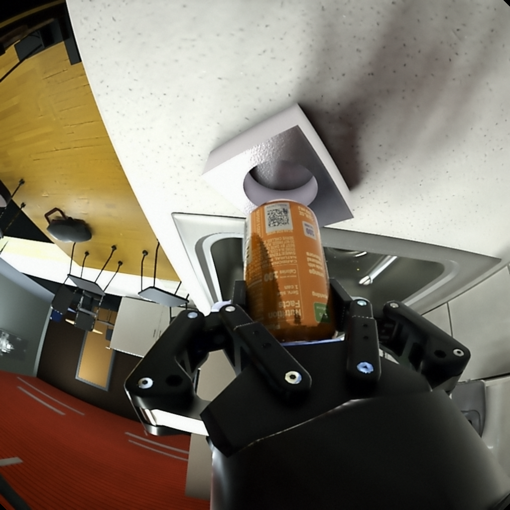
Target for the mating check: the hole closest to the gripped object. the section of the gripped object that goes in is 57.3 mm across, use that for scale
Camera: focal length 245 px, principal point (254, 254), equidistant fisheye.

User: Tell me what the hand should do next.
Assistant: Tilt the gripped object's tail end 7.7 degrees to the left and 2.4 degrees away from the viewer, pivoting on its leading end. Shift the gripped object 12 mm toward the viewer. Then push it straight in.

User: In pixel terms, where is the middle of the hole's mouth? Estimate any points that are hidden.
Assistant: (280, 189)

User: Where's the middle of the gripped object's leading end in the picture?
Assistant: (279, 218)

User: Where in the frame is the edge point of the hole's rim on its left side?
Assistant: (242, 187)

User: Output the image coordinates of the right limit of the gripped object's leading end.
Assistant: (308, 217)

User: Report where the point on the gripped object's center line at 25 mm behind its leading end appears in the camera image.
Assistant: (282, 244)

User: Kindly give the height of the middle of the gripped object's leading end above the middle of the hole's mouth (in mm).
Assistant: 21 mm

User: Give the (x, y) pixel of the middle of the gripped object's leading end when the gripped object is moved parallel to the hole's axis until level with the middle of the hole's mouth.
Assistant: (280, 198)

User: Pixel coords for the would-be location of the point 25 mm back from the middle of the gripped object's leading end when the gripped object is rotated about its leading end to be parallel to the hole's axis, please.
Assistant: (278, 245)

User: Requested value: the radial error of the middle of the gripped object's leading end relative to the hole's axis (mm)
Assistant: 12 mm
